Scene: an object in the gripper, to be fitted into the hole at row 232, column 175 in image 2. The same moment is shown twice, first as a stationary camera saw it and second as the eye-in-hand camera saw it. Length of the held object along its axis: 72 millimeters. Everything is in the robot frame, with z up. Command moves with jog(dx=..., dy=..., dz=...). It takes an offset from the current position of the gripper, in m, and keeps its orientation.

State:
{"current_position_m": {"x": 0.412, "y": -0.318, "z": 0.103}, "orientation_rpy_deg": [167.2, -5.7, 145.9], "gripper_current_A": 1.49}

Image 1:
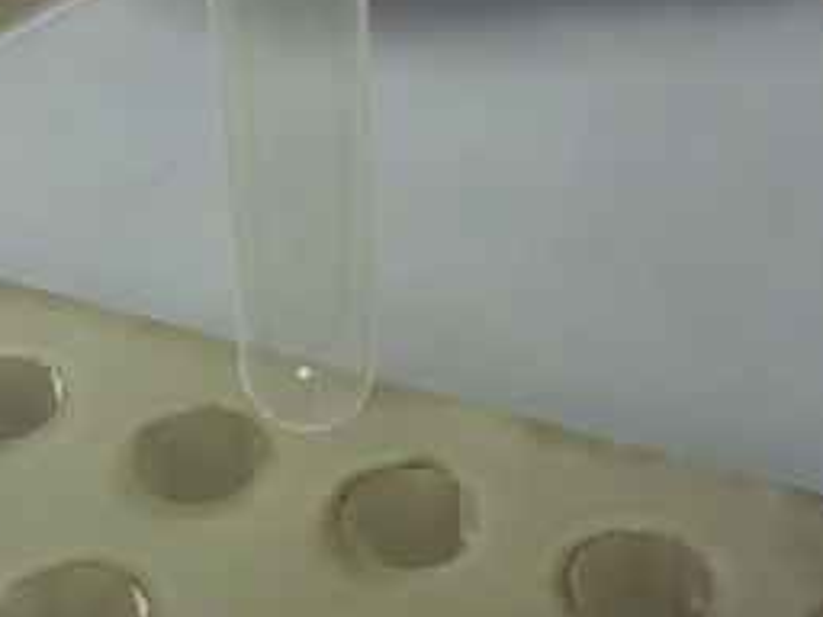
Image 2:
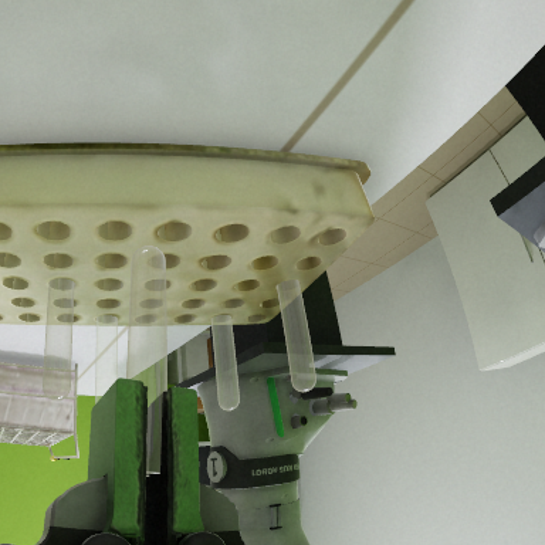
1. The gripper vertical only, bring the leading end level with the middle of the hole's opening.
jog(dx=0.000, dy=0.000, dz=-0.008)

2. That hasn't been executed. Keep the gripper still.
jog(dx=0.000, dy=0.000, dz=0.000)
